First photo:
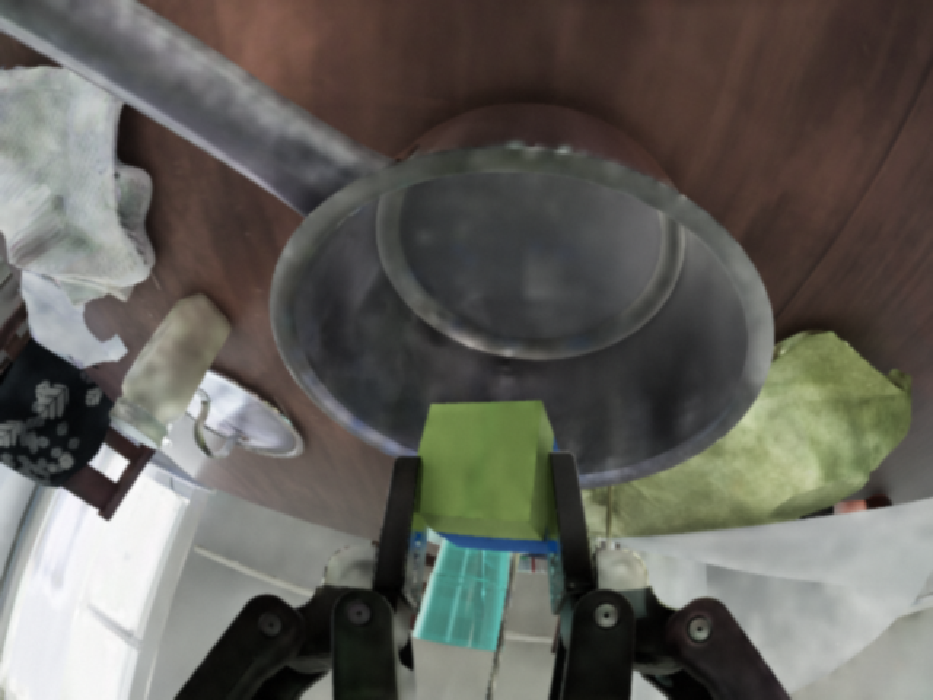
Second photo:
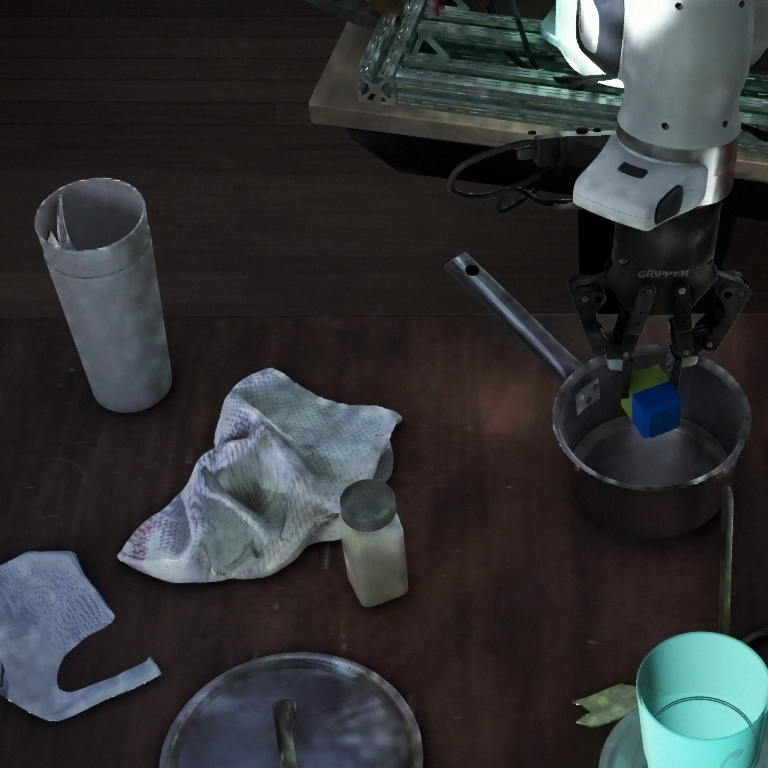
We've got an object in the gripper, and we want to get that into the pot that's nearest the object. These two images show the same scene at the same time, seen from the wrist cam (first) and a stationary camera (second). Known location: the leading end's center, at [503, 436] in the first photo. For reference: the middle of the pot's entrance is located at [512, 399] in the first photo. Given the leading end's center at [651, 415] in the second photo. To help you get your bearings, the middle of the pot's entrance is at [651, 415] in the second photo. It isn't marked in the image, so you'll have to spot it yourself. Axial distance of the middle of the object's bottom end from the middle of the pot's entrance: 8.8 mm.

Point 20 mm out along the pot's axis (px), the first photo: [504, 459]
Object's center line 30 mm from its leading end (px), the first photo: [488, 531]
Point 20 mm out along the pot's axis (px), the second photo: [651, 398]
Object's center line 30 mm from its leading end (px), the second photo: [651, 389]
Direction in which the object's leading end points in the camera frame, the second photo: [0.09, 0.67, 0.73]
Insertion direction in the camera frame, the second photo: [0.08, 0.69, 0.72]
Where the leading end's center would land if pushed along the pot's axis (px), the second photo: [651, 423]
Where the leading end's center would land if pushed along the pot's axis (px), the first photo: [506, 412]
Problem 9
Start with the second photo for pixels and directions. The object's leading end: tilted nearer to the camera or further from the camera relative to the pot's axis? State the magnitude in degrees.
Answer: Further, 1 degree
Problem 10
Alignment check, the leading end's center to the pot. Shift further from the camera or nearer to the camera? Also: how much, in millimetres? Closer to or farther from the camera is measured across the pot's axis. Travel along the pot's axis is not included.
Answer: Further, 8 mm
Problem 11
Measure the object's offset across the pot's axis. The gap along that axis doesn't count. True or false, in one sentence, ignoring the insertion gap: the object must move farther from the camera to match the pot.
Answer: True, it must move farther from the camera.
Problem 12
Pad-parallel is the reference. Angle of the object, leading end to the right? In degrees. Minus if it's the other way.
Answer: +9
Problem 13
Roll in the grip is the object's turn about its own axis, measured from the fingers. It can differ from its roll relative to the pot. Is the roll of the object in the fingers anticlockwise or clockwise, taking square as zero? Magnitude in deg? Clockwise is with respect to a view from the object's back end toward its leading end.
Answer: Anticlockwise, 16 degrees
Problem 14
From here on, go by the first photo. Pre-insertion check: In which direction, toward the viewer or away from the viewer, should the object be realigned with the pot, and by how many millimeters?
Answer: Toward the viewer, 8 mm
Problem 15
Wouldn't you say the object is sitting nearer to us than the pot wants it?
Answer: No
